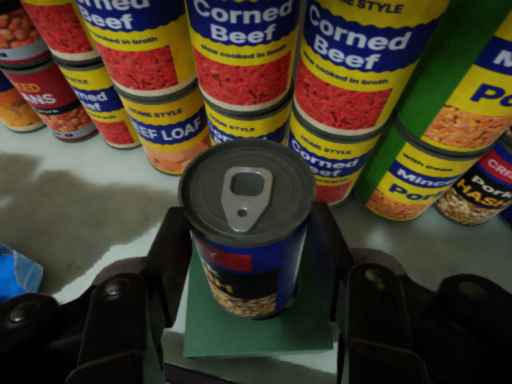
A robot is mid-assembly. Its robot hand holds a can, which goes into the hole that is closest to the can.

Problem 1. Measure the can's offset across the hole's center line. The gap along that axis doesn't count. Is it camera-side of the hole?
Yes.

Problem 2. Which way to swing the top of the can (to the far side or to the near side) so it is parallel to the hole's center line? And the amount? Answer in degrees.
near side, 8°

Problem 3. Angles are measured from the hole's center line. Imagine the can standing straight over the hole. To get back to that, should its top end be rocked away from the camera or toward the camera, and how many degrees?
Toward the camera, 8 degrees.

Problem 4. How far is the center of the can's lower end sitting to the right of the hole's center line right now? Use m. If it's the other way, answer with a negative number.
-0.0041

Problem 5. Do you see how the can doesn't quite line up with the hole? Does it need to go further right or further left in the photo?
It needs to go further right.
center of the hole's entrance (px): (259, 274)
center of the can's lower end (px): (252, 273)
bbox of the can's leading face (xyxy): [208, 234, 296, 319]
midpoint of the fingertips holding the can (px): (249, 221)
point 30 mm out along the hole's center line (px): (259, 258)
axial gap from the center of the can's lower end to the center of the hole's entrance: 0.0151 m
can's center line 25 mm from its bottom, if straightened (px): (251, 259)
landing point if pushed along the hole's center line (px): (252, 280)
